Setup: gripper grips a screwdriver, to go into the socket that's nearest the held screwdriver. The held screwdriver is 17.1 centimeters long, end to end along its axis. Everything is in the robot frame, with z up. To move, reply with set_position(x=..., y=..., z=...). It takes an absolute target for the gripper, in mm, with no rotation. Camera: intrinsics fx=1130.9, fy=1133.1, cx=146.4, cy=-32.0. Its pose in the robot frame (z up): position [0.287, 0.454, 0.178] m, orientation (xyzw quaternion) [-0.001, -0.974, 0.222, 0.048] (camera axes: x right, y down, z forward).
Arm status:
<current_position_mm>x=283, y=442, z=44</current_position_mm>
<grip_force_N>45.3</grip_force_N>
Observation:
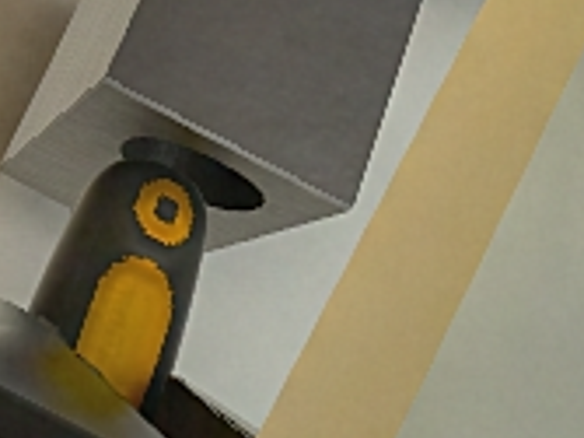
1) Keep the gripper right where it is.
set_position(x=283, y=442, z=44)
